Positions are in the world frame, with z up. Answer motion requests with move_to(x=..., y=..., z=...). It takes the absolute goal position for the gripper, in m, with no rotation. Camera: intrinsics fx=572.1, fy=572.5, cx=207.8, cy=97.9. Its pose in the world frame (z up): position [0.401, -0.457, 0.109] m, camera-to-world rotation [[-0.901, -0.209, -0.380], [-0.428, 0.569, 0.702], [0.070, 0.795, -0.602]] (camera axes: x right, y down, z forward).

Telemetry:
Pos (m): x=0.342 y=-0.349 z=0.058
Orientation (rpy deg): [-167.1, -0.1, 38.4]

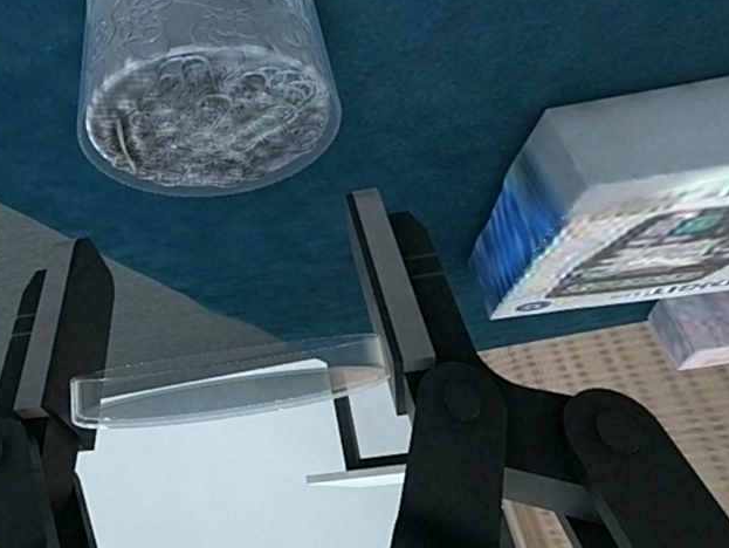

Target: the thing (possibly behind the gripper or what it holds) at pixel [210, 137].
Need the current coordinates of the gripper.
x=0.342 y=-0.349 z=0.058

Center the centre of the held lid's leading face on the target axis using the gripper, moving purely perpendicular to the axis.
move_to(x=0.348, y=-0.361, z=0.058)

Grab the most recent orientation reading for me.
[-167.1, -0.1, 38.4]
